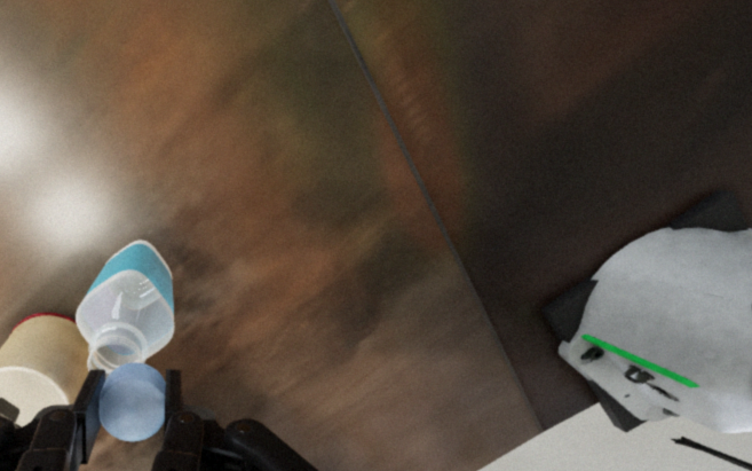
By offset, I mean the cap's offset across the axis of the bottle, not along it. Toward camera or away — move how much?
5.2 mm toward the camera.
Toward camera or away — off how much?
5.2 mm away from the camera.
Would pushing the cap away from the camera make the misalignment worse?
Yes
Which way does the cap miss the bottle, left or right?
right
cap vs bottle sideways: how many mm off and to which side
12.7 mm, right
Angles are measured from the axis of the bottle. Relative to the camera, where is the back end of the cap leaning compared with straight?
Toward the camera
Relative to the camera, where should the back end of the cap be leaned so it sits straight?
Away from the camera
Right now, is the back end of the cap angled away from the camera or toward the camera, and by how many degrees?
Toward the camera, 12 degrees
